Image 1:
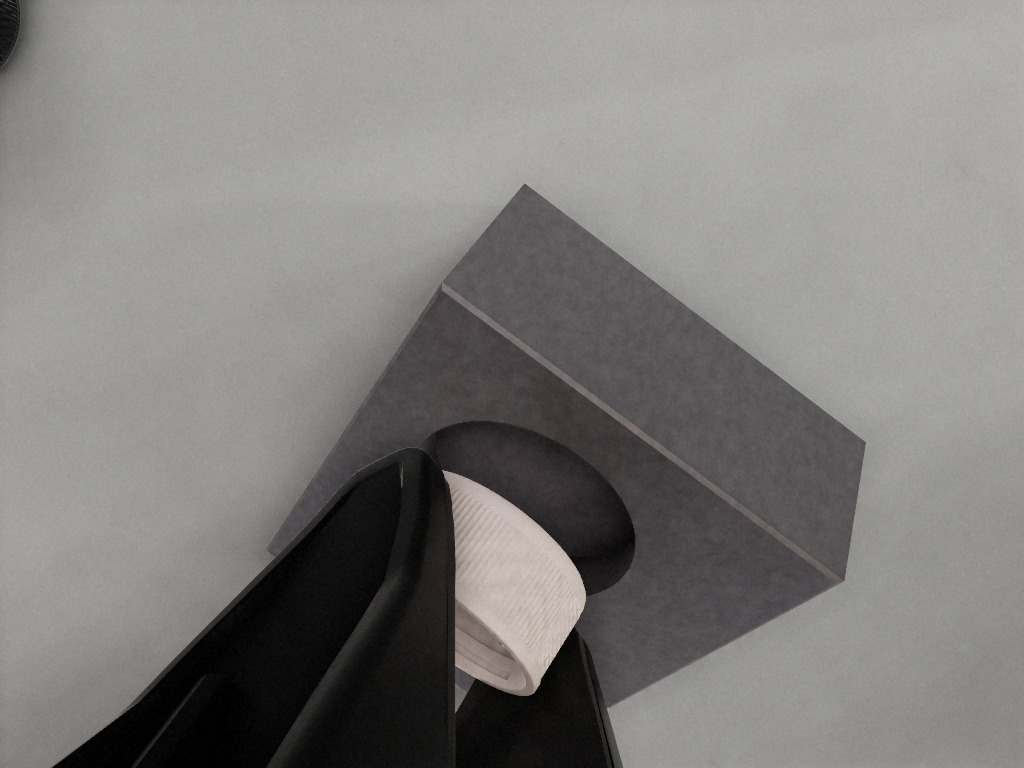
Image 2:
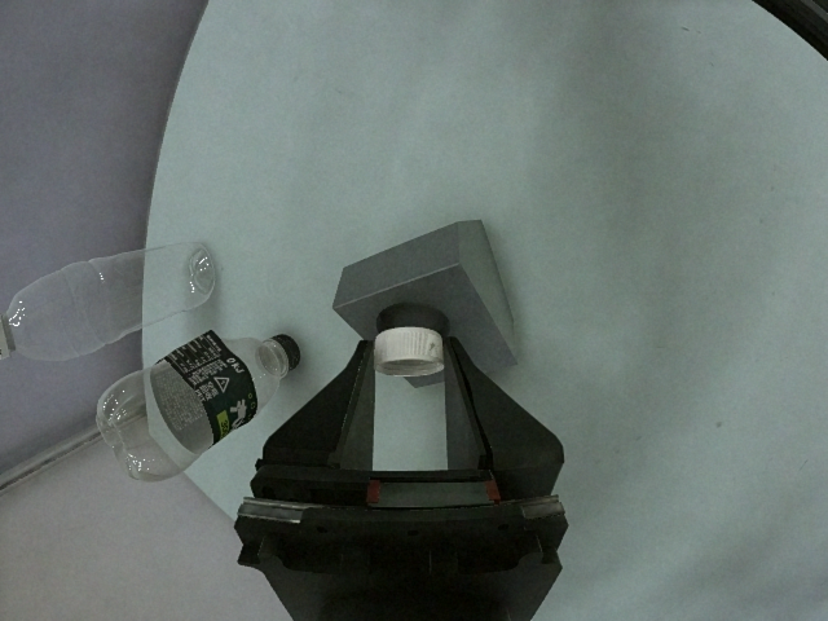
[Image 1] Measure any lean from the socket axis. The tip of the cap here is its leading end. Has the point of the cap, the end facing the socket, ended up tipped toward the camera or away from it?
Toward the camera

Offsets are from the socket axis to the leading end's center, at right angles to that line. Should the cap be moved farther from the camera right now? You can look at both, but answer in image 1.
Yes

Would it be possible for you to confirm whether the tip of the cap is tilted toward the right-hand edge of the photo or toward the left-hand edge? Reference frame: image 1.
It is tilted toward the right-hand edge.

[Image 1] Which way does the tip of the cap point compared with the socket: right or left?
Right

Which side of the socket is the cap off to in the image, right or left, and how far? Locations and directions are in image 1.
Left, 1.0 mm
